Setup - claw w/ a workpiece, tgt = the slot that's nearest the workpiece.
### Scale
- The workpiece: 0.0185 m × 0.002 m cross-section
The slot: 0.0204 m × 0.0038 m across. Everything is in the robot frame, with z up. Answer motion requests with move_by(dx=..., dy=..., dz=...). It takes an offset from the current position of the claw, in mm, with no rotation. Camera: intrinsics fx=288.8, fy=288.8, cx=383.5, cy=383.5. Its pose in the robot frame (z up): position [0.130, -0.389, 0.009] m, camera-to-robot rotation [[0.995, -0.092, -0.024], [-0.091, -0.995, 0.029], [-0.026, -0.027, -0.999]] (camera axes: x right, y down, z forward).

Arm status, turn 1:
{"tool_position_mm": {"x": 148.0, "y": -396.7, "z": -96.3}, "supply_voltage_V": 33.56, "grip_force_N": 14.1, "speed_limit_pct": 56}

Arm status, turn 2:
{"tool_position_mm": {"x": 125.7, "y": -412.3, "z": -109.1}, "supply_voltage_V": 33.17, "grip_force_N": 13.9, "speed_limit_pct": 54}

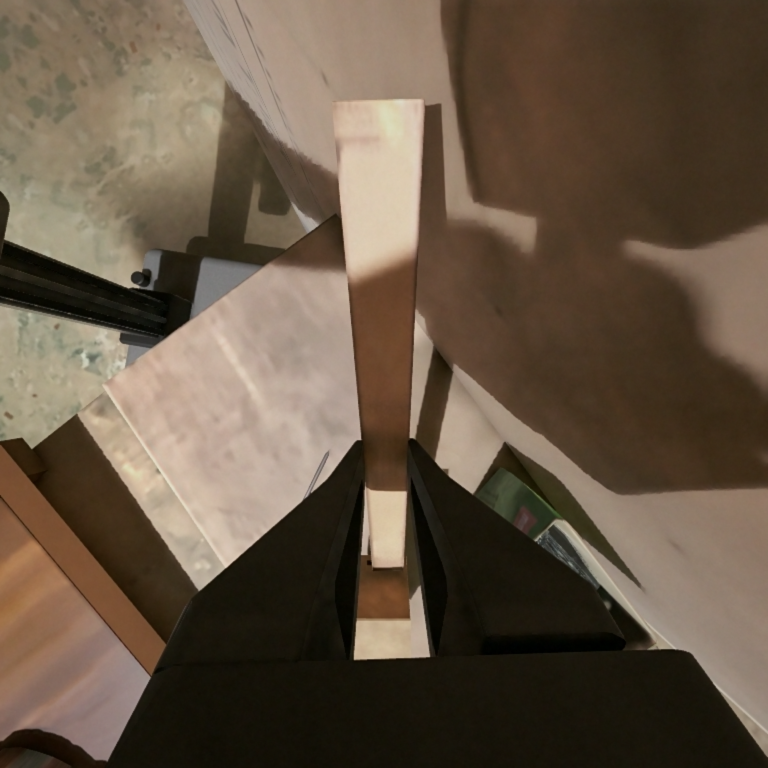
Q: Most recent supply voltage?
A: 33.17 V
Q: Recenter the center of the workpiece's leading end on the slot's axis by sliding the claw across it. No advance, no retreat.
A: move_by(dx=-3.6, dy=2.5, dz=-7.7)
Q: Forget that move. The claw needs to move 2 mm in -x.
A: move_by(dx=-2.0, dy=0.0, dz=0.0)
